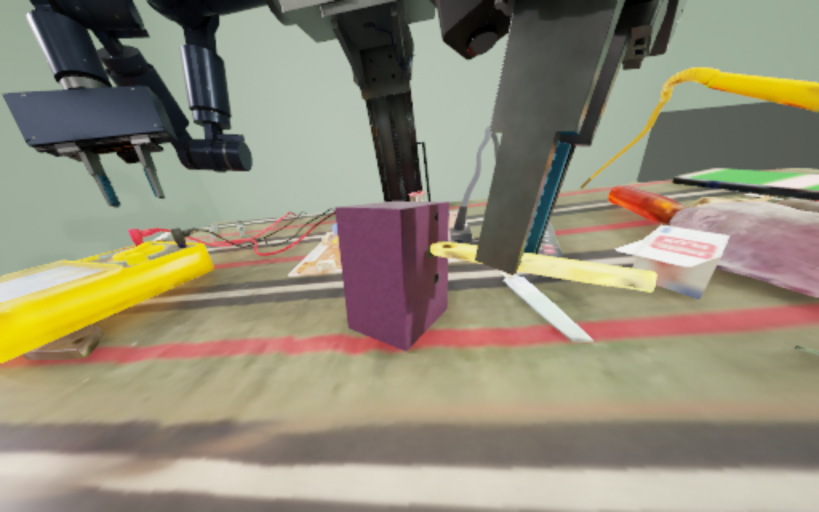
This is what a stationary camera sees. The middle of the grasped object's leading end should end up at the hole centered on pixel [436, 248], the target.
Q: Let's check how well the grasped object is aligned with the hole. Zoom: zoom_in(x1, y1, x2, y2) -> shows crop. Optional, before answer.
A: zoom_in(400, 160, 600, 360)
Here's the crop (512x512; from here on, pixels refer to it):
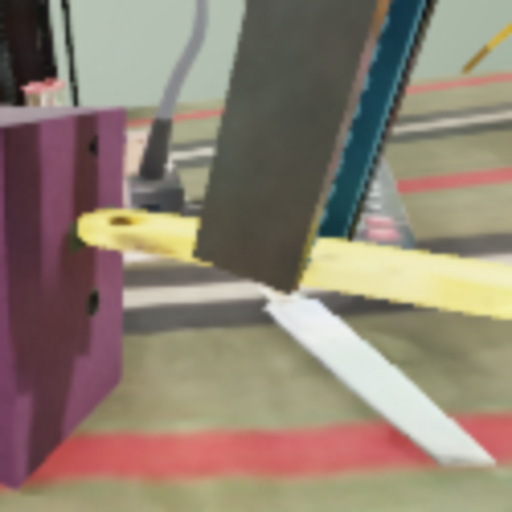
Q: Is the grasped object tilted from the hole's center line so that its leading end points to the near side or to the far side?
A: far side
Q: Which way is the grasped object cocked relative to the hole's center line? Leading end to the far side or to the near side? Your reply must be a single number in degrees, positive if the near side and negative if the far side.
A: -7
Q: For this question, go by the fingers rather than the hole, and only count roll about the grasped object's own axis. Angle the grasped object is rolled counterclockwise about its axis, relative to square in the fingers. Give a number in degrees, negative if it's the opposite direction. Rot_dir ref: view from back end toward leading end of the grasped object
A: 1
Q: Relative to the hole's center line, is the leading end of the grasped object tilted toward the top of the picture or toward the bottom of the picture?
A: up
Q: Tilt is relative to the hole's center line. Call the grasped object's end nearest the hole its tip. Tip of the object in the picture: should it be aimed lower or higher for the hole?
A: lower
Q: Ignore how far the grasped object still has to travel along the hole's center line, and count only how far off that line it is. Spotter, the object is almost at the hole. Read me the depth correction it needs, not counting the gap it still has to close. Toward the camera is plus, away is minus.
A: -8 mm
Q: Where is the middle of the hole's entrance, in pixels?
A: [93, 227]
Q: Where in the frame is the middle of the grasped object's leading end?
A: [85, 222]
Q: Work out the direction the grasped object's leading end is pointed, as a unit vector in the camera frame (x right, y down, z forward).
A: [-0.77, -0.16, 0.62]
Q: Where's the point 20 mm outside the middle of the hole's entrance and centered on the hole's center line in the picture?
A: [177, 237]
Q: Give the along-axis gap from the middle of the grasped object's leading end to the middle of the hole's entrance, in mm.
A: 1
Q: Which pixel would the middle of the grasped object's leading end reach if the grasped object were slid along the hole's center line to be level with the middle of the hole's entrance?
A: [79, 221]
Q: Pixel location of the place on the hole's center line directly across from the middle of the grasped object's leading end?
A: [99, 228]
